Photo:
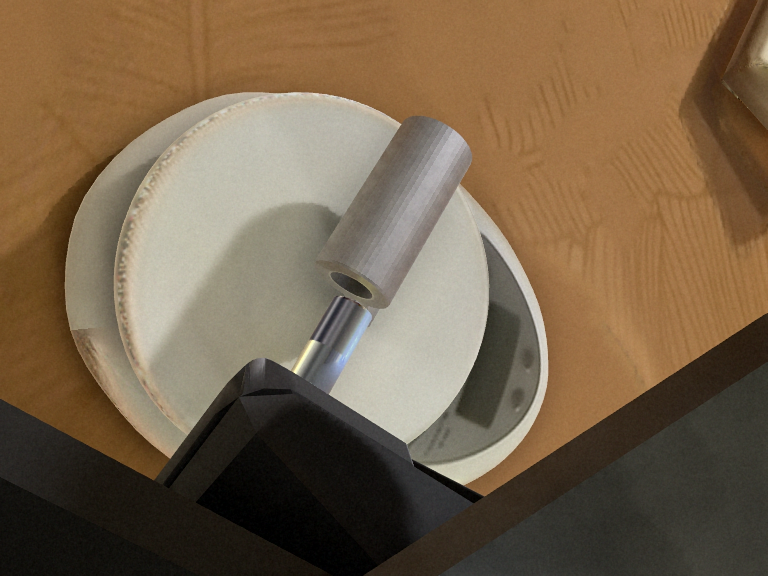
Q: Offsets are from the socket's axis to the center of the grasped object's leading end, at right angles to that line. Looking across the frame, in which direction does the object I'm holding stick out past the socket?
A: To the right.
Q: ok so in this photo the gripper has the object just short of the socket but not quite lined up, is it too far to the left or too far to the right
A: too far to the right
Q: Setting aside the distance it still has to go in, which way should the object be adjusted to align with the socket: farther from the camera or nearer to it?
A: Farther
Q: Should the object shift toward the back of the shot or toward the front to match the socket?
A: Toward the back
